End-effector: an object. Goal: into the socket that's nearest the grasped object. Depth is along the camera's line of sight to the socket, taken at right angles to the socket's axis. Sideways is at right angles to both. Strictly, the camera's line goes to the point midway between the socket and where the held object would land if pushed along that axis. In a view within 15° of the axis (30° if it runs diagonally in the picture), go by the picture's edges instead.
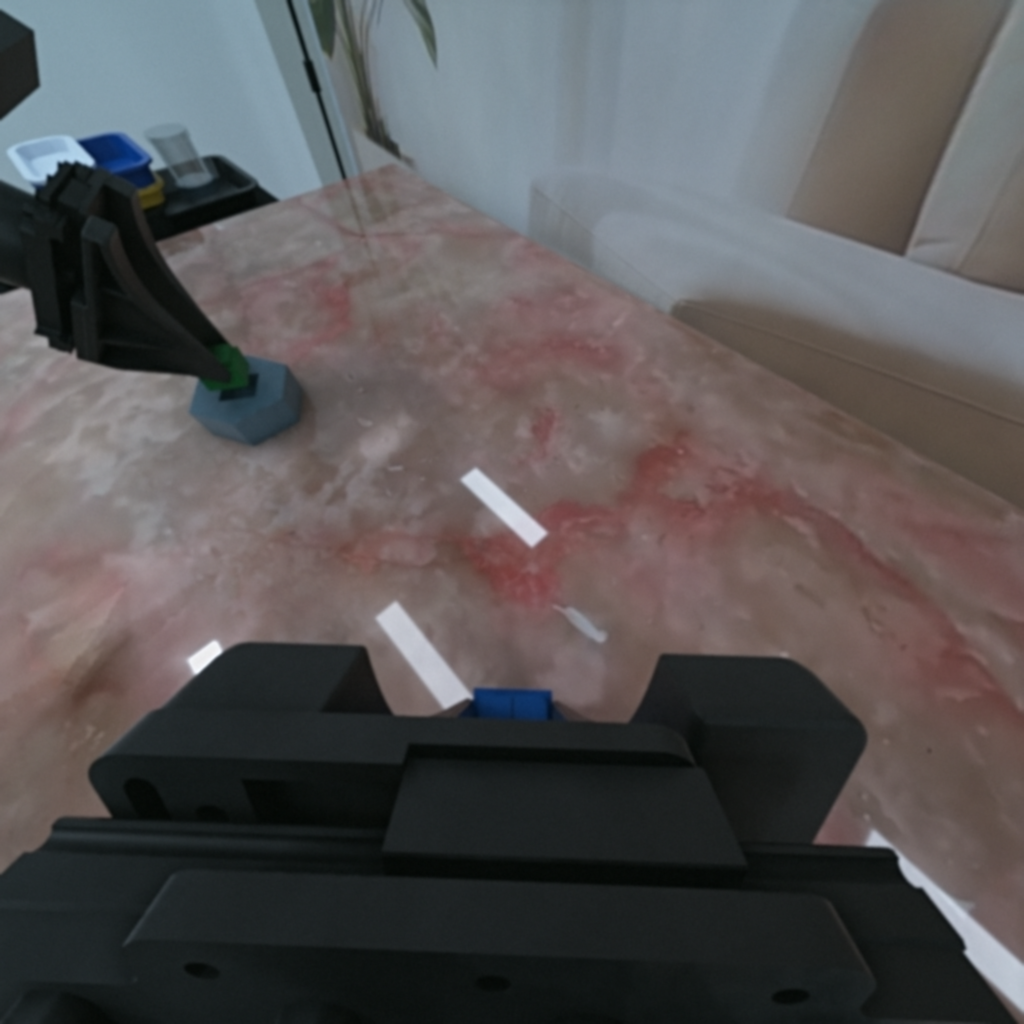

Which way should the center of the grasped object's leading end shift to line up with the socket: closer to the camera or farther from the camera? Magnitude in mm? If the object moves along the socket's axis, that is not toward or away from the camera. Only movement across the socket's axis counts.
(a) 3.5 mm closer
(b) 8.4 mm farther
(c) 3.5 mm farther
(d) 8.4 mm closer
a

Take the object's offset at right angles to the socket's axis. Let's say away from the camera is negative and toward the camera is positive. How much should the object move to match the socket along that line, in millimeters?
+3.5 mm

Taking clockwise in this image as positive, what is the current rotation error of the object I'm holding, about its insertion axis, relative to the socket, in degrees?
-4.3°

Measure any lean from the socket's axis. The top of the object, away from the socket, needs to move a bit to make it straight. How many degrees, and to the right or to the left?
2.9° to the left

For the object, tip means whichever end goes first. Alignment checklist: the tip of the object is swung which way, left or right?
left
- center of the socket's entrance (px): (239, 386)
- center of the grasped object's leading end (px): (230, 377)
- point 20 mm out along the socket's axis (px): (224, 369)
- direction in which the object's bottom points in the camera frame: [-0.05, 0.49, 0.87]
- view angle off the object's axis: 56.7 deg
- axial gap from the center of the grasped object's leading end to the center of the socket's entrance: 9.7 mm
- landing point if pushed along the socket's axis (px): (237, 385)
